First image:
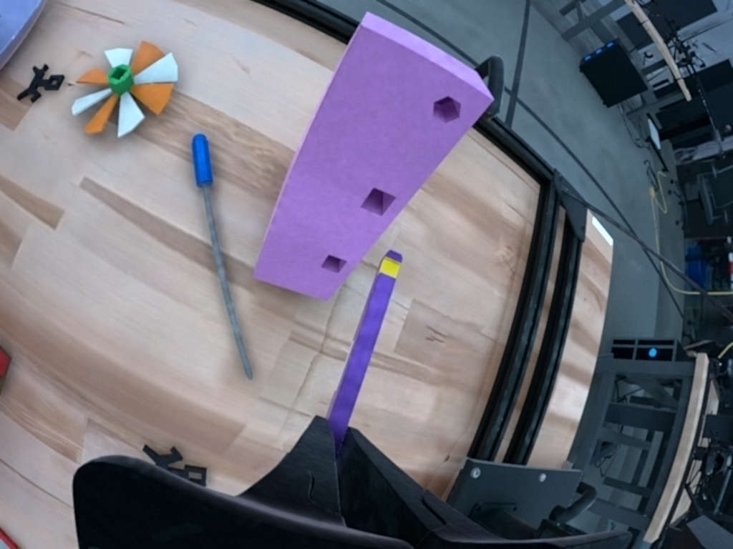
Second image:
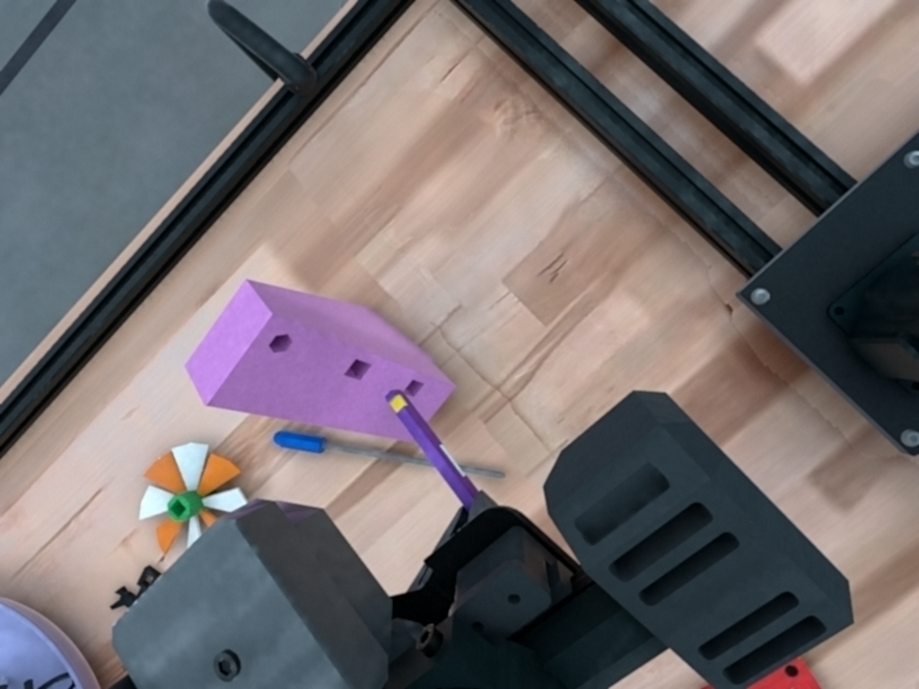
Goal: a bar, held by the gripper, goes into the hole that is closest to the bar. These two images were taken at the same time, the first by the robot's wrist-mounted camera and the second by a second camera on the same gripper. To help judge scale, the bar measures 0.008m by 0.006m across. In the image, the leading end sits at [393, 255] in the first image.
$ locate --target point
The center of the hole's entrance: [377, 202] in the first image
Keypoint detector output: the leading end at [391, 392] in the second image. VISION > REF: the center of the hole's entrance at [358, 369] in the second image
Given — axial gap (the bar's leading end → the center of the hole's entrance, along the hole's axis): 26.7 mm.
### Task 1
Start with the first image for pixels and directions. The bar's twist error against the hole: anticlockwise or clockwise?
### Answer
The twist error is anticlockwise.

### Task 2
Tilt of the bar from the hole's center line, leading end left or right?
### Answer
right

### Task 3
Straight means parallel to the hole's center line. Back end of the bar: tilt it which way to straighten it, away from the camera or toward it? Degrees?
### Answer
Toward the camera, 9°

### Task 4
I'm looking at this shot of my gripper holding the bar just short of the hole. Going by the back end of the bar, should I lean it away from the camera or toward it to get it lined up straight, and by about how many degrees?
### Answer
Toward the camera, 9°

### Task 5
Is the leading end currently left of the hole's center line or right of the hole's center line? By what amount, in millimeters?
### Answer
right, 6 mm

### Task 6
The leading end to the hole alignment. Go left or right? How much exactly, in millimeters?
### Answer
left, 6 mm

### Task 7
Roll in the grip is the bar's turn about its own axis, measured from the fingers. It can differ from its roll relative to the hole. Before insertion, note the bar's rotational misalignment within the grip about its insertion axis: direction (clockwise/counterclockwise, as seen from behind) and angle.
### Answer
Counterclockwise, 6°
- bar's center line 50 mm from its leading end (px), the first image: [346, 392]
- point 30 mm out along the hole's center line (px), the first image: [374, 259]
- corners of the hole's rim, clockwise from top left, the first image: [373, 187], [396, 197], [381, 216], [359, 207]
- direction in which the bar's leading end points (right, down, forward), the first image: [0.31, -0.85, 0.43]
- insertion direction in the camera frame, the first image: [0.06, -0.81, 0.58]
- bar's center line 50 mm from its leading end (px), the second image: [457, 480]
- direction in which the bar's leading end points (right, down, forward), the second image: [-0.61, -0.73, 0.31]
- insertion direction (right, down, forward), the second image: [-0.61, -0.56, 0.55]
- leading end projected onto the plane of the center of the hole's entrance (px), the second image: [362, 359]
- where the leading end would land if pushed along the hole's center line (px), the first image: [393, 204]

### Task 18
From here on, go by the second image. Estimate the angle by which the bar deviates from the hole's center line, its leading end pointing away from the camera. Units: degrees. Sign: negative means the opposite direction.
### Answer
-17

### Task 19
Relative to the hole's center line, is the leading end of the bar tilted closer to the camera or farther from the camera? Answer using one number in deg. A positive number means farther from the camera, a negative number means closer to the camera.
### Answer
-17
